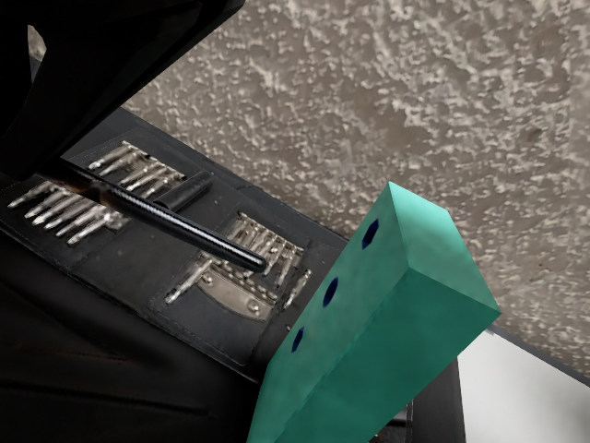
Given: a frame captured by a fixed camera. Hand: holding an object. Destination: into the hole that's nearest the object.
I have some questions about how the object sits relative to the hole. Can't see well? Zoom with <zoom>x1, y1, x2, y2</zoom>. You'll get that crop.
<zoom>140, 200, 340, 400</zoom>
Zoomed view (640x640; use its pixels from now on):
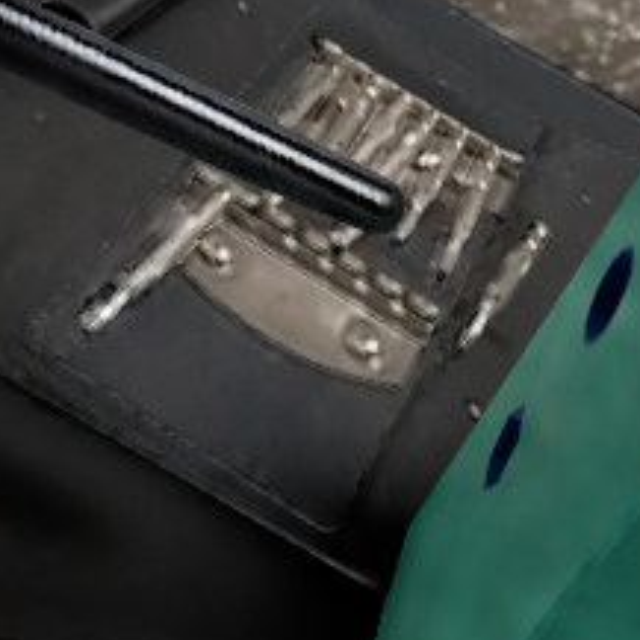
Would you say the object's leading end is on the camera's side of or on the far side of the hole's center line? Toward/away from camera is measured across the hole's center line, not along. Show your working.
Leading end at x=404, y=218, hole at x=608, y=294
Gap along the axis ≈ 20.4 mm
Pushed straight in, it lands at x=596, y=310
Its miss has a component of 4.6 px away from the camera
Scale that way ≈ 2.68 px/mm
Offset = 4.6 / 2.68 = 1.7 mm
Final answer: Far side
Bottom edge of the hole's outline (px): x=588, y=340
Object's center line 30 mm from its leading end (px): x=109, y=80
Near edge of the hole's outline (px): x=620, y=300
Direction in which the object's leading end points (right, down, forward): [0.90, 0.43, 0.07]
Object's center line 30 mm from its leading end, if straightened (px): x=109, y=77
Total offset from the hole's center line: 2.5 mm
